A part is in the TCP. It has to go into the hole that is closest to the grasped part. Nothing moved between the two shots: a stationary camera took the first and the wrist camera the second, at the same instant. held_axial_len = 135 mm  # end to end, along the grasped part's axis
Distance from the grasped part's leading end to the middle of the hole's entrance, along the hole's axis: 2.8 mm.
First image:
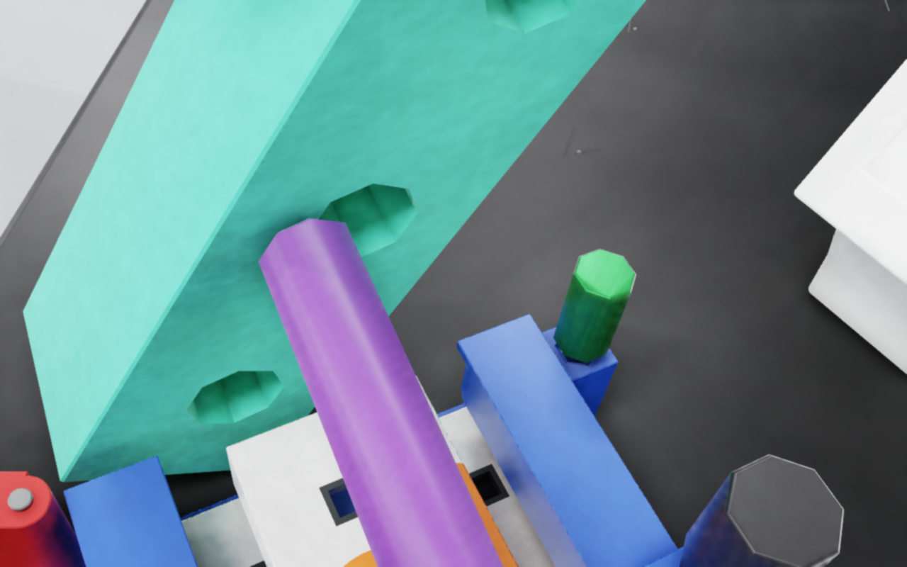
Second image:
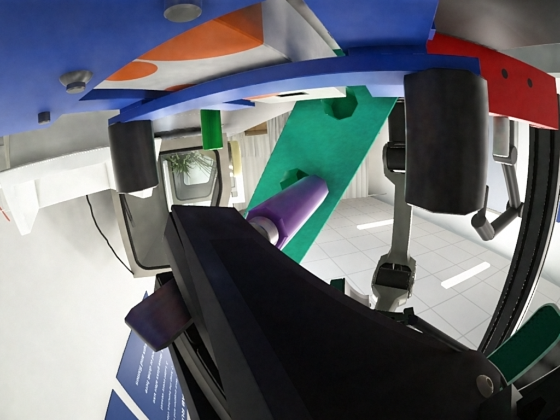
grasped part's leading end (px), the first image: (304, 246)
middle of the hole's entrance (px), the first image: (364, 223)
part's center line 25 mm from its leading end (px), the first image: (348, 349)
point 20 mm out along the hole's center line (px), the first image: (400, 301)
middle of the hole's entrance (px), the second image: (295, 185)
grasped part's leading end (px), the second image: (314, 188)
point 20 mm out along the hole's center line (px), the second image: (285, 191)
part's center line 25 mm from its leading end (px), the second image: (302, 198)
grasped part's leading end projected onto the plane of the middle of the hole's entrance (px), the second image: (315, 187)
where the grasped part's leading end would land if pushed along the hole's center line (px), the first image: (300, 235)
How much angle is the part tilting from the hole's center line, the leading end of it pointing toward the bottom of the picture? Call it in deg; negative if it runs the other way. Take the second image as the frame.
0
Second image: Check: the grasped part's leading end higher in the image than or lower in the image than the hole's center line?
lower
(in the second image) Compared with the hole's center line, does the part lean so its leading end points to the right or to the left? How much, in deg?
0 degrees
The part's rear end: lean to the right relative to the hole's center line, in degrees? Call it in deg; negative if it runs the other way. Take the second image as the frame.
0
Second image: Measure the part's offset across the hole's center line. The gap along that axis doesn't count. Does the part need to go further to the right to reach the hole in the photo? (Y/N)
N
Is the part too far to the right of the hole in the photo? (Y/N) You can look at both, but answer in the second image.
Y
